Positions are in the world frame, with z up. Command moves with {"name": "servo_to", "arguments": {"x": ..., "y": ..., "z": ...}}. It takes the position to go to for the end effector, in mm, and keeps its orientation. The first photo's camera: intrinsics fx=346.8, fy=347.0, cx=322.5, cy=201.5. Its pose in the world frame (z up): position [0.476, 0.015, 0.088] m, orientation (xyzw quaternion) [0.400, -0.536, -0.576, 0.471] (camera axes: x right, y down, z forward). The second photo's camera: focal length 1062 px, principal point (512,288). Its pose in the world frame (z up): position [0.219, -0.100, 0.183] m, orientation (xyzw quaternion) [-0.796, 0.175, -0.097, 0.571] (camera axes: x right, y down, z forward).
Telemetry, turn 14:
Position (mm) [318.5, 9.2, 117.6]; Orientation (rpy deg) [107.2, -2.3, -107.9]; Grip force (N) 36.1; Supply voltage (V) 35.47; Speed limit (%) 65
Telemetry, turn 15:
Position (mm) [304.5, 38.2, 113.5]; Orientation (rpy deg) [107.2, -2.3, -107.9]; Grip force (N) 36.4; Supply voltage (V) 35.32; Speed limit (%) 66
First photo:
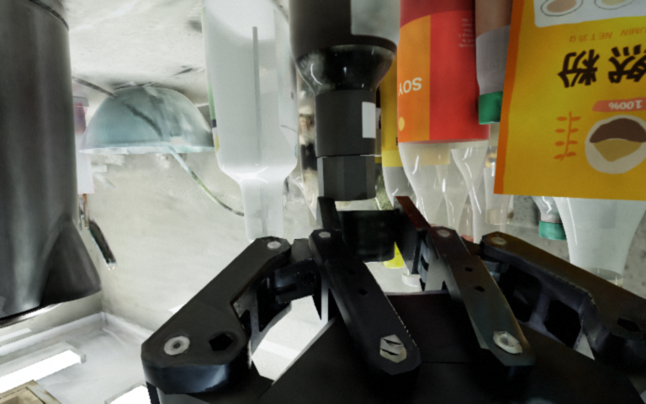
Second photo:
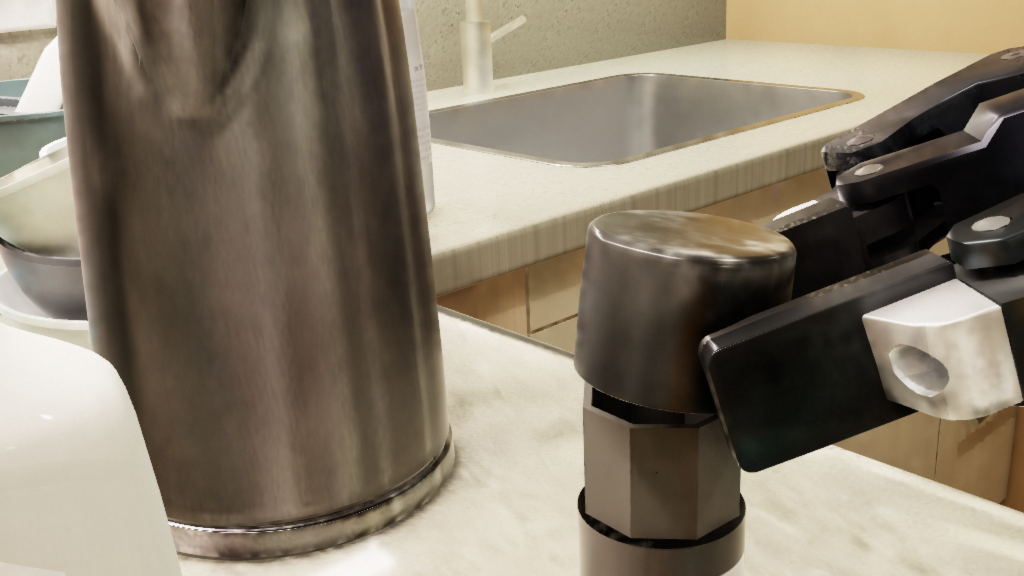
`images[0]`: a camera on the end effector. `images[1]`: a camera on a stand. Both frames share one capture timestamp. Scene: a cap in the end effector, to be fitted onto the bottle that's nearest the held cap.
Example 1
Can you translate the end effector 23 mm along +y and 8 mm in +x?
{"name": "servo_to", "arguments": {"x": 312.5, "y": 61.2, "z": 113.5}}
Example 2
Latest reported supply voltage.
35.32 V
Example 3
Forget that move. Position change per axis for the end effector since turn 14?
[-14.0, 29.0, -4.1]
